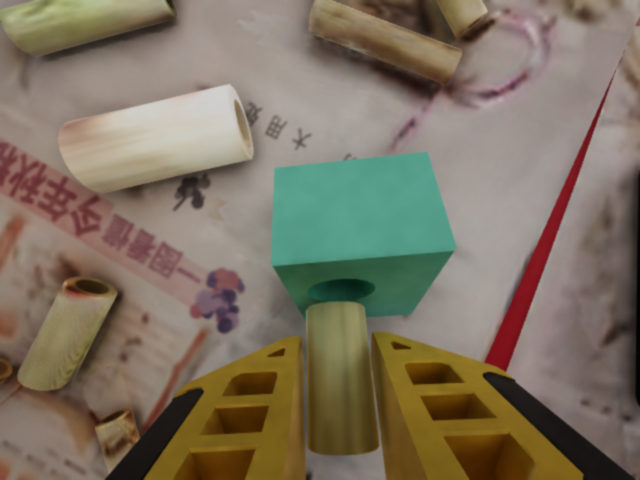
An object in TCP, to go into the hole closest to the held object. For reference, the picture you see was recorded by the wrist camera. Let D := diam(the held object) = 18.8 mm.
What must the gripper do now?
Swing the object's back end 2.1° toward the viewer, pivoting on its leading end. Move the object 0.22 cm to the right and 1.11 cm toward the viewer. Then slide it straight in.
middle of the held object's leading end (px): (335, 308)
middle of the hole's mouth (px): (341, 291)
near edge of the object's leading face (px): (334, 300)
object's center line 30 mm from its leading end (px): (341, 416)
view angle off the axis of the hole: 71.3°
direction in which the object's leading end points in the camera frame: [-0.04, -0.89, 0.45]
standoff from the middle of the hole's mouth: 0.18 cm
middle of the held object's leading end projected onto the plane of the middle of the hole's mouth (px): (334, 302)
